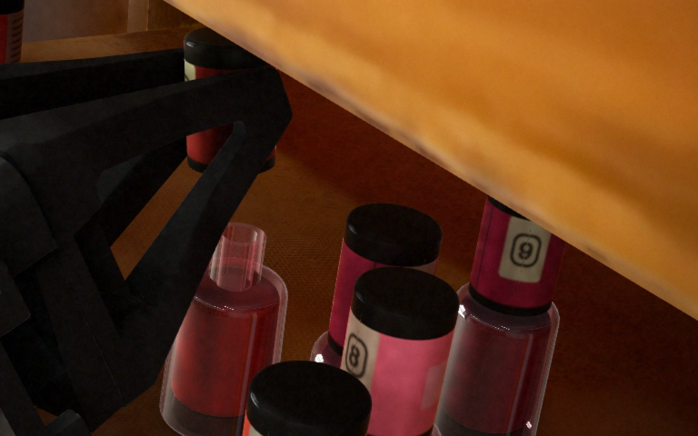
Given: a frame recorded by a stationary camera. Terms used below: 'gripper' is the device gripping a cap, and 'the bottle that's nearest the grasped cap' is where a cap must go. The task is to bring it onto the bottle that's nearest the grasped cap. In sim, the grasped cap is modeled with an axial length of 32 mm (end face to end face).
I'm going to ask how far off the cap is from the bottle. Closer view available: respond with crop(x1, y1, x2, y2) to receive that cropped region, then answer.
crop(30, 0, 370, 340)
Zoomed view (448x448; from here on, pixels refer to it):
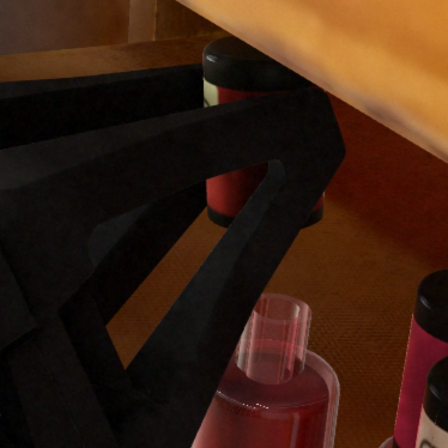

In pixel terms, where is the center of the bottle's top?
(276, 308)

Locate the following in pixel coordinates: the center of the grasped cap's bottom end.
(265, 213)

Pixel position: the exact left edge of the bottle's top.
(241, 304)

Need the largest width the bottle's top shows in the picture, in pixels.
71 px

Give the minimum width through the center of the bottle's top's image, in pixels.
31 px

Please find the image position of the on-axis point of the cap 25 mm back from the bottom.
(264, 83)

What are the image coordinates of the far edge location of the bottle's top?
(278, 293)

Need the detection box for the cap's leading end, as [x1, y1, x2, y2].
[207, 194, 323, 233]

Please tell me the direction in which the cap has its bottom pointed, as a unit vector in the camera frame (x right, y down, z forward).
[-0.02, 0.93, 0.36]

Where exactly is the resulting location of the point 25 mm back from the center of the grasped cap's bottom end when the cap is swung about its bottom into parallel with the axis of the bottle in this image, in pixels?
(282, 87)

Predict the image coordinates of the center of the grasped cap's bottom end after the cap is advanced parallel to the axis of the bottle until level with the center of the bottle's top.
(256, 287)

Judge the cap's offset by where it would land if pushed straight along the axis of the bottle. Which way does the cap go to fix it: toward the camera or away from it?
Toward the camera, 8 mm.

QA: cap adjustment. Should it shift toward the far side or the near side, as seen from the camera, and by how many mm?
Near side, 8 mm

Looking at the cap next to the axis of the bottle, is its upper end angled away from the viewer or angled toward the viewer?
away

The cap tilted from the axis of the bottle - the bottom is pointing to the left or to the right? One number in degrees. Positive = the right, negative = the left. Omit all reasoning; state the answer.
+7

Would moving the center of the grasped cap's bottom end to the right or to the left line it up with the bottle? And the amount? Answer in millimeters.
right, 4 mm

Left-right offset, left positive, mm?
4 mm
